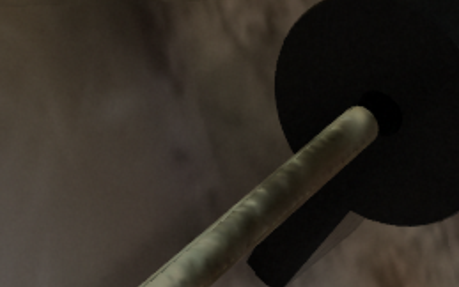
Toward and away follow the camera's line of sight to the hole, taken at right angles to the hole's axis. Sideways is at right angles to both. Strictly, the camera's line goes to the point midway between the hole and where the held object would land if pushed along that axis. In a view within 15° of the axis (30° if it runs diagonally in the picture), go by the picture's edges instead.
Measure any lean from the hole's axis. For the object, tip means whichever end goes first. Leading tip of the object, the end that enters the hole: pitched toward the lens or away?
Toward the lens

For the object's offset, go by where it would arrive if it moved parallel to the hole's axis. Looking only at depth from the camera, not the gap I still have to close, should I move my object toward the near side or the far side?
Toward the near side.

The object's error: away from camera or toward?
Away from the camera.

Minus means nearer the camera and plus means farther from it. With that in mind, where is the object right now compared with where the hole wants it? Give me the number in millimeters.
+1.6 mm
